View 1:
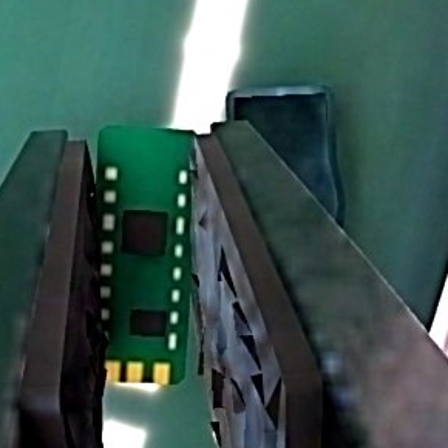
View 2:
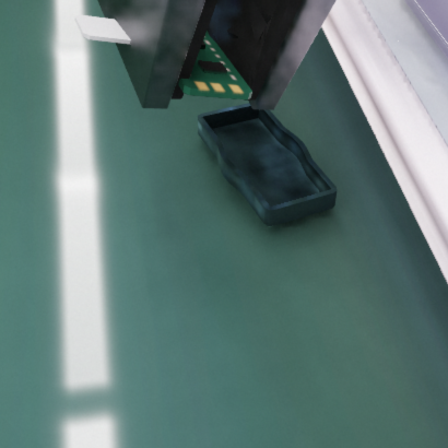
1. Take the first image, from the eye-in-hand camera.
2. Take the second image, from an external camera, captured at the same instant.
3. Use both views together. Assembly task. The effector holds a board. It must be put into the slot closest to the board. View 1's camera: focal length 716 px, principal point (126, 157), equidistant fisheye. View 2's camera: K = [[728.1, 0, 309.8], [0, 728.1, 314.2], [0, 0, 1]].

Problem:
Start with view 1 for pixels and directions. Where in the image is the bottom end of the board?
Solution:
(142, 257)

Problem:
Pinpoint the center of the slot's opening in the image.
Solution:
(284, 206)

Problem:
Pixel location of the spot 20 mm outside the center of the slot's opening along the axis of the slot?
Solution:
(279, 234)

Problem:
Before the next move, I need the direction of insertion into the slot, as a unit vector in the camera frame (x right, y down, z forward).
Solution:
[0.25, -0.09, 0.97]

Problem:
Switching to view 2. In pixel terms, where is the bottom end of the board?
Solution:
(191, 56)

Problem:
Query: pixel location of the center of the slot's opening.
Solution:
(264, 151)

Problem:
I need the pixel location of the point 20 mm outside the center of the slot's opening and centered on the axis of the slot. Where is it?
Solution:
(267, 57)

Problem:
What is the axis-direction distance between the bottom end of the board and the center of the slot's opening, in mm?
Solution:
24 mm

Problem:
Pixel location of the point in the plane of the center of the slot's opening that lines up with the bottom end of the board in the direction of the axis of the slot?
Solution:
(197, 174)

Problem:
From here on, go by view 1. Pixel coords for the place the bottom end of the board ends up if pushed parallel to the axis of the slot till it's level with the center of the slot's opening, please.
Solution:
(180, 220)

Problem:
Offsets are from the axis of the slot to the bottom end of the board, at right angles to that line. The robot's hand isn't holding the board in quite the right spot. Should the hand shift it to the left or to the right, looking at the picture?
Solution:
It should shift it to the right.

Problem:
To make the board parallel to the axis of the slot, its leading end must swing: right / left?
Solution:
right

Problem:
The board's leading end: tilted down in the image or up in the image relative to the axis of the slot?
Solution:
down

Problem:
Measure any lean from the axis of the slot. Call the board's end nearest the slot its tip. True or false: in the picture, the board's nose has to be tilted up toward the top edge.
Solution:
True

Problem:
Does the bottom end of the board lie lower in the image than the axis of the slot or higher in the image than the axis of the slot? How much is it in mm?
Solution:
lower, 2 mm

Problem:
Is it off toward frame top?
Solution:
No
